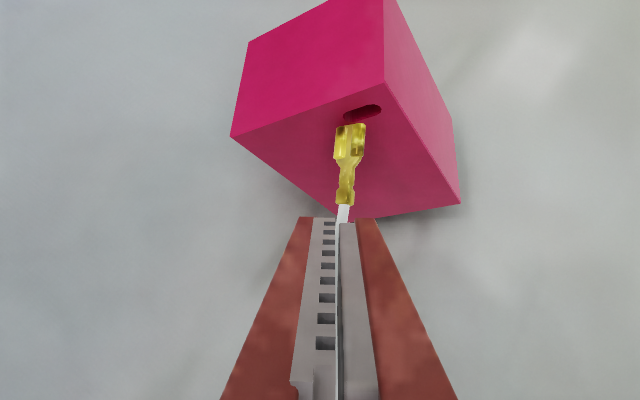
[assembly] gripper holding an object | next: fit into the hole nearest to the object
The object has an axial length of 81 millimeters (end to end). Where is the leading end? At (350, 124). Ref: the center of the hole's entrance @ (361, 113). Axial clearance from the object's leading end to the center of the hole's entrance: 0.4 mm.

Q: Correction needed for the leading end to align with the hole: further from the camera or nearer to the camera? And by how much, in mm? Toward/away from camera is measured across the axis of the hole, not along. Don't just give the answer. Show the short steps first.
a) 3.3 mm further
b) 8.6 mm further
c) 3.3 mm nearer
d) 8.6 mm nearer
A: Leading end at (350, 124), hole at (361, 113)
Gap along the axis ≈ 0.4 mm
Pushed straight in, it lands at (350, 122)
Its miss has a component of 9.5 px further from the camera
Scale that way ≈ 2.9 px/mm
Offset = 9.5 / 2.9 = 3.3 mm
So: c

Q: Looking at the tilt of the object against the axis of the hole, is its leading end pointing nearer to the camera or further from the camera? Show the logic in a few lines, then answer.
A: If it were straight, the object would be seen about 53° from end-on
It's seen about 65° from end-on
Its tail end leans 65 - 53 = 12° further from the camera, so its leading end points nearer to the camera
So: Nearer

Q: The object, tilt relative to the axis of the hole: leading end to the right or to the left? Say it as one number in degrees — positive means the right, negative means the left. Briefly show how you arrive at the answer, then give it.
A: Leading end at (350, 124)
20 mm back along its center line: (346, 212)
If it were straight, that would be at (348, 206)
The difference has a component of 1.3 px to the left
At about 4.91 px/mm, that's 1.3 / 4.91 = 0.3 mm
Its tail end leans asin(0.3 / 20) = 1° that way, so its leading end points to the right
So: 1

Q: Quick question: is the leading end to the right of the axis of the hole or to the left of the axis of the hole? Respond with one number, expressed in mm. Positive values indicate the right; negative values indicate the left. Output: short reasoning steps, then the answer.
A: Leading end at (350, 124), hole at (361, 113)
Gap along the axis ≈ 0.4 mm
Pushed straight in, it lands at (350, 122)
Its miss has a component of 10.7 px to the left
Scale that way ≈ 4.6 px/mm
Offset = 10.7 / 4.6 = 2.3 mm
So: -2.3
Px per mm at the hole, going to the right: 4.7
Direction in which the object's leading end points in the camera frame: [0.06, -0.97, 0.24]
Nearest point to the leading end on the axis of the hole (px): (361, 114)
